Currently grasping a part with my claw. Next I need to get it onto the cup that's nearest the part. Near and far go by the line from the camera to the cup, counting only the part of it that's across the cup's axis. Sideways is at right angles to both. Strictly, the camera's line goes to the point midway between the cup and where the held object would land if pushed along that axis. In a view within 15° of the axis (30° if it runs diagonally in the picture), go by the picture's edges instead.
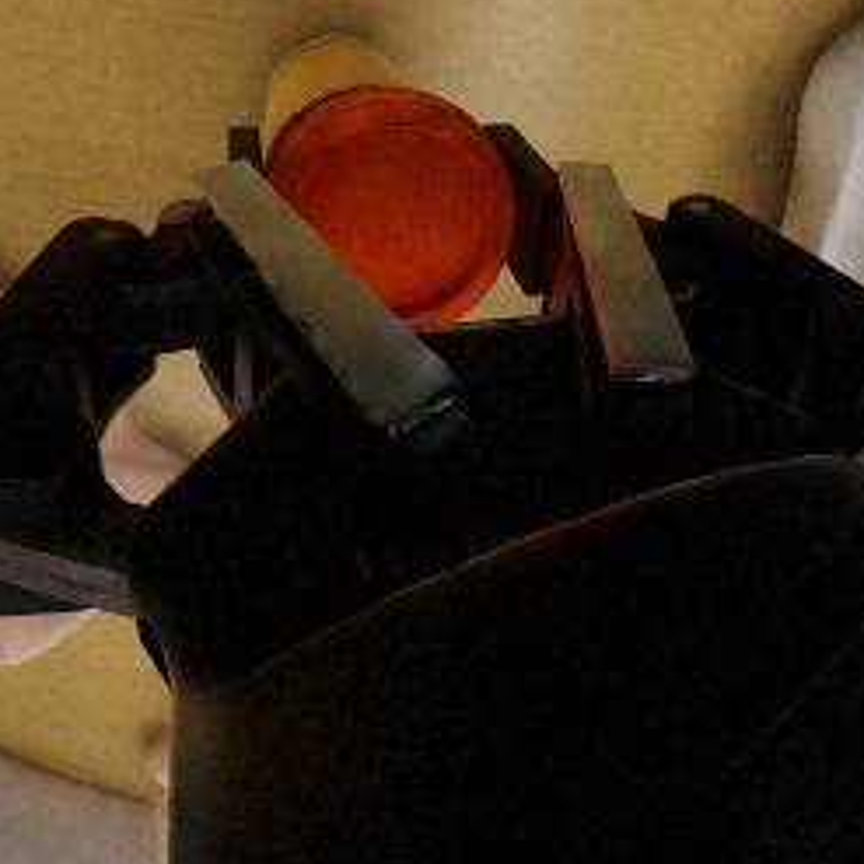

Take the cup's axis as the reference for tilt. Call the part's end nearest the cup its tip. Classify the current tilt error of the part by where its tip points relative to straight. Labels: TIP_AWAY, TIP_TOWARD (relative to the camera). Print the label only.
TIP_AWAY
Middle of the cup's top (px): (366, 179)
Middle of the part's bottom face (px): (386, 215)
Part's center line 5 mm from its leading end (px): (392, 222)
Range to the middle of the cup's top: 17.4 cm
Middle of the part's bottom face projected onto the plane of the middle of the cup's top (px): (366, 177)
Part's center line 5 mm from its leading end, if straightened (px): (392, 226)
